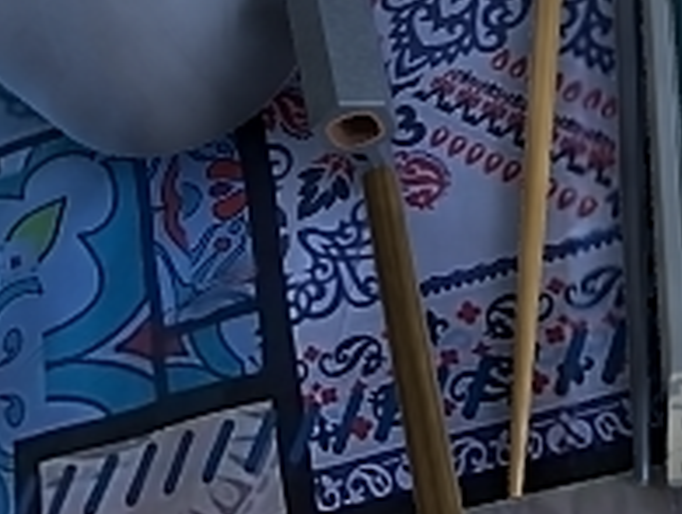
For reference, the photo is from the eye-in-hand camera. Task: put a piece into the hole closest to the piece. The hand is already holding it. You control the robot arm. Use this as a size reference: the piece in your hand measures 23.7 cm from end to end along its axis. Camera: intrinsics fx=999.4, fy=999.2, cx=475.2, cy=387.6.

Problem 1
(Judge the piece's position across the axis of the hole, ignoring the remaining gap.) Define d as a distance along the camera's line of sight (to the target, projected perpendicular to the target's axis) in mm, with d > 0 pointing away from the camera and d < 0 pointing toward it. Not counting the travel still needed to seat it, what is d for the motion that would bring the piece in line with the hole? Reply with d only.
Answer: 3
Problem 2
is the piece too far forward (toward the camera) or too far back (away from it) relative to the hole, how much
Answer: too far forward, 3 mm
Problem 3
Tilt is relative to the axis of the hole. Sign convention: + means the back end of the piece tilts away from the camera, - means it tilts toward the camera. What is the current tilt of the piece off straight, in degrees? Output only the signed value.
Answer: -11
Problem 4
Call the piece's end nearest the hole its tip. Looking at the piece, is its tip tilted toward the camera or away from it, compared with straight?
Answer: away
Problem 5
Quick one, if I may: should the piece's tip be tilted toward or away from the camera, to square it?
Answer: Toward
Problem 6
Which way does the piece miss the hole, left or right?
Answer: right
